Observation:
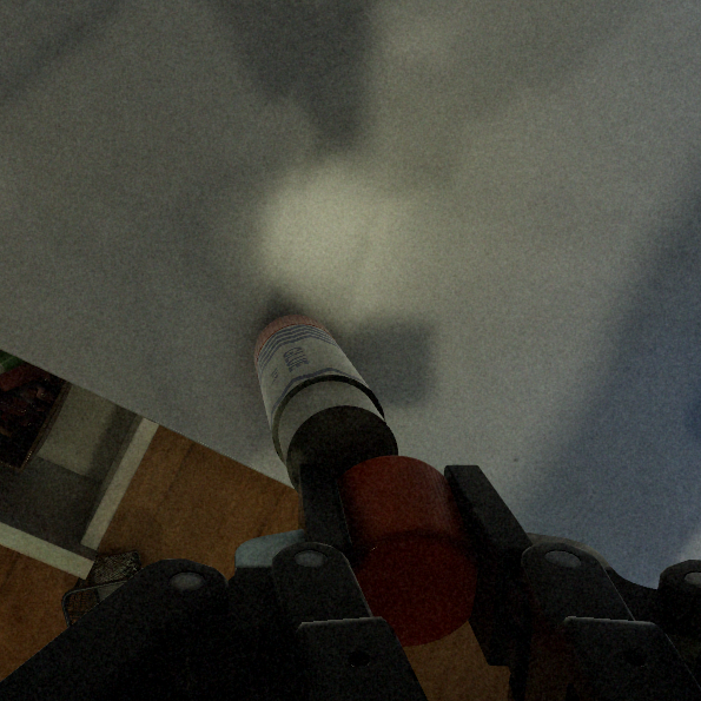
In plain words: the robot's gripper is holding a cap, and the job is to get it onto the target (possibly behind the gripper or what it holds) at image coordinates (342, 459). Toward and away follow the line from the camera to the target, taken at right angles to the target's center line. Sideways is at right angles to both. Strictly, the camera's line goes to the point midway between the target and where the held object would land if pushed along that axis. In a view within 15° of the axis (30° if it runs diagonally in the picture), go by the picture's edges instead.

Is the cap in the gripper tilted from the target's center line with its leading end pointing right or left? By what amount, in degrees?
Right, 8 degrees
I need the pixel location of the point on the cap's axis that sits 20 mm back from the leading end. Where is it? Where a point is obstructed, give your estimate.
(406, 576)
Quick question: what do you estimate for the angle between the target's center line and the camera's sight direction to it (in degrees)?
23 degrees
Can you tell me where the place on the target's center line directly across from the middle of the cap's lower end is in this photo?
(346, 467)
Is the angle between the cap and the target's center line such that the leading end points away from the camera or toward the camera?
Toward
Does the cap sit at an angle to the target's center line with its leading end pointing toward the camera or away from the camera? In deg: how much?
Toward, 9 degrees
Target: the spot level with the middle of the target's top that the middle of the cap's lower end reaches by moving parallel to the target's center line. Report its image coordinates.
(384, 501)
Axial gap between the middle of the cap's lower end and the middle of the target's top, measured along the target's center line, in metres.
0.0046 m
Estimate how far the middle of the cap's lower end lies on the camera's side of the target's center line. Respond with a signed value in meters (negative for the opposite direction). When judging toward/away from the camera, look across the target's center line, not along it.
-0.0126
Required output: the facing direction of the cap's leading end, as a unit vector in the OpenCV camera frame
[-0.02, -0.41, 0.91]
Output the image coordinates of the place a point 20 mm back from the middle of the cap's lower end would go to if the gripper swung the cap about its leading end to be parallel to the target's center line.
(413, 557)
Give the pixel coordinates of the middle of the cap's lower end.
(388, 511)
